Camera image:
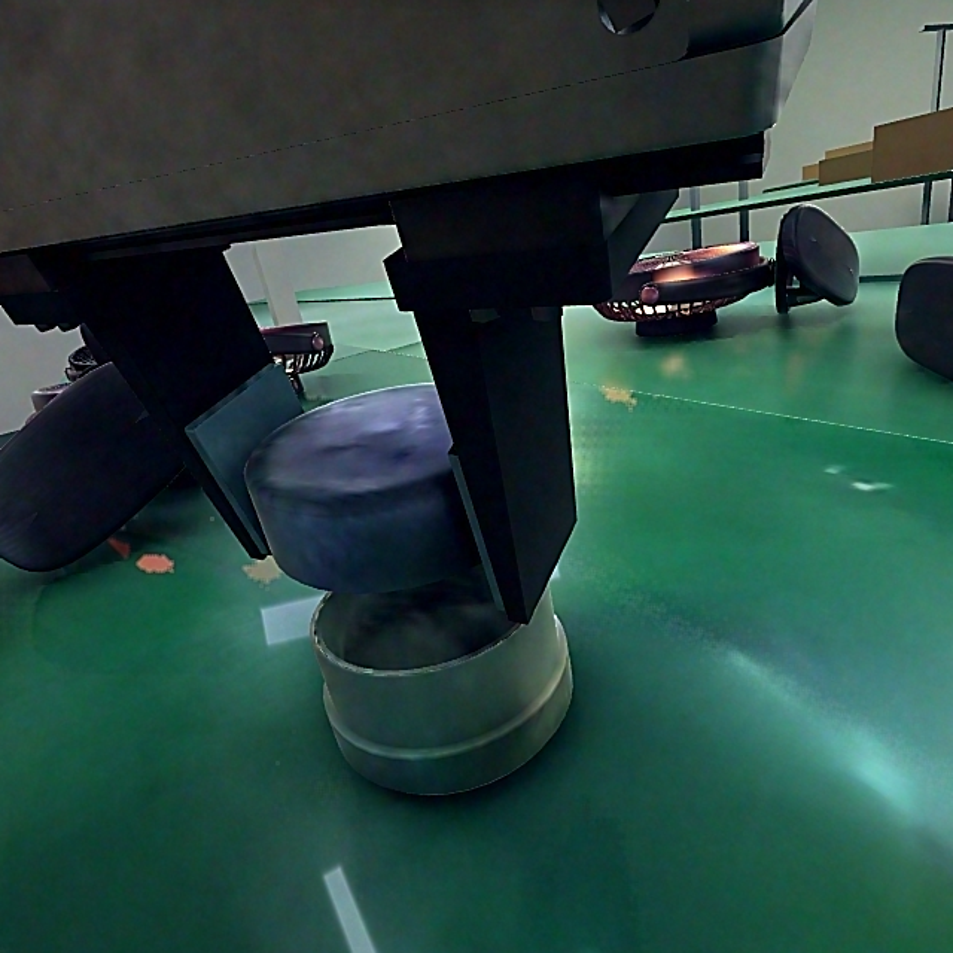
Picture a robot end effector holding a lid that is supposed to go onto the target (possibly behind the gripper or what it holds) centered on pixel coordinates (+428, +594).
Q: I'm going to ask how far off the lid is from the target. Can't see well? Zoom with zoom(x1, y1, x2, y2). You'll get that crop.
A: zoom(220, 390, 670, 840)
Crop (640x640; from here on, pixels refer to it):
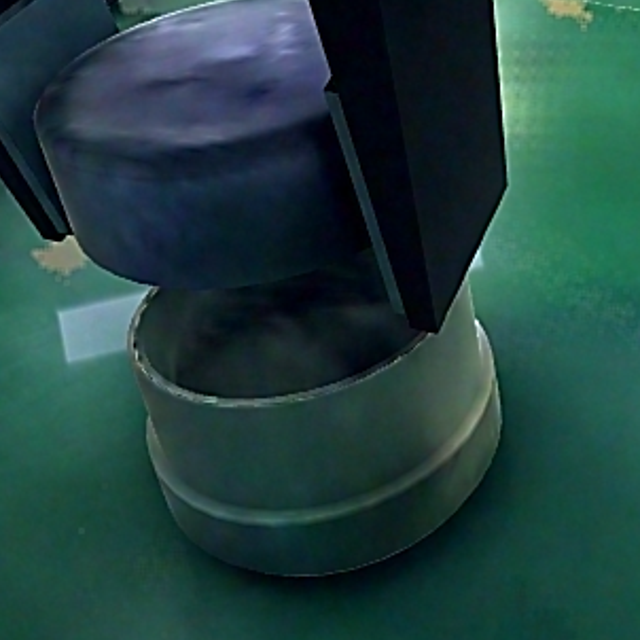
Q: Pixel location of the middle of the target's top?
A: [296, 290]
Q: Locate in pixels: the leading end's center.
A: [262, 168]
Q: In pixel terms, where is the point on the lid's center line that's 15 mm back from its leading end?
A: [243, 86]
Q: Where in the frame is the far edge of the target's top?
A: [277, 216]
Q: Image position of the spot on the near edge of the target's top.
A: [325, 399]
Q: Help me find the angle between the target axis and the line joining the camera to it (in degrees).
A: 58
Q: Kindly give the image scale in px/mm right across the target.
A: 5.9
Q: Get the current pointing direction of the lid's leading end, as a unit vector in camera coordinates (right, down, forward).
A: [0.14, 0.88, 0.46]
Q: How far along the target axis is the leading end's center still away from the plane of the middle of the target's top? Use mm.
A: 21.9 mm
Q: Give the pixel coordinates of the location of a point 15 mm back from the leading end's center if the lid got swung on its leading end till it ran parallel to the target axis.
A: [240, 83]
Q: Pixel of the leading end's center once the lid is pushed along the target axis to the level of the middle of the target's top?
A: [291, 279]
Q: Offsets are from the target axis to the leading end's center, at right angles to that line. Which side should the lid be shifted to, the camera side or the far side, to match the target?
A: The camera side, 4.0 mm.
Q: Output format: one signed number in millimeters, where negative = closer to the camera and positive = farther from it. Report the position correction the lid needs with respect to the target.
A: -4.0
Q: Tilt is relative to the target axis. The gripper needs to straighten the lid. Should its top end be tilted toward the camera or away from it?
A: away
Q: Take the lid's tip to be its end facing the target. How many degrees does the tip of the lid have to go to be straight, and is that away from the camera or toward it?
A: 6°, toward the camera
